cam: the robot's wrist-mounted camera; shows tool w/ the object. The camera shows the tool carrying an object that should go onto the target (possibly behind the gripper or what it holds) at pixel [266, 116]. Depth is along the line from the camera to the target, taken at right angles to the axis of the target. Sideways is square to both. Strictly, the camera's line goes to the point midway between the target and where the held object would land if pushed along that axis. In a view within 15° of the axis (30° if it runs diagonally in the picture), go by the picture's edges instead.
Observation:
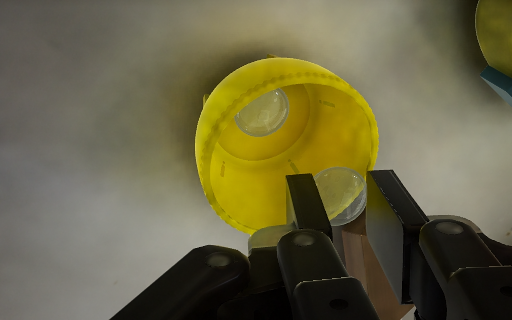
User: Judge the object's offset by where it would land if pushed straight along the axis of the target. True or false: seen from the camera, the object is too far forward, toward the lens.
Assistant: False
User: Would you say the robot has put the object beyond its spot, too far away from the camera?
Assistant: Yes
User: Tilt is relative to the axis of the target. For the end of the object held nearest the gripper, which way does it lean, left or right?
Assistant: left
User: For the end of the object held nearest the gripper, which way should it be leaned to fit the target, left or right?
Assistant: right
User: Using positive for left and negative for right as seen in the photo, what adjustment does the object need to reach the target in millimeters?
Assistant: +3.8 mm
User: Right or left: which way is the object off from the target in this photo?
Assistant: It's off to the right.
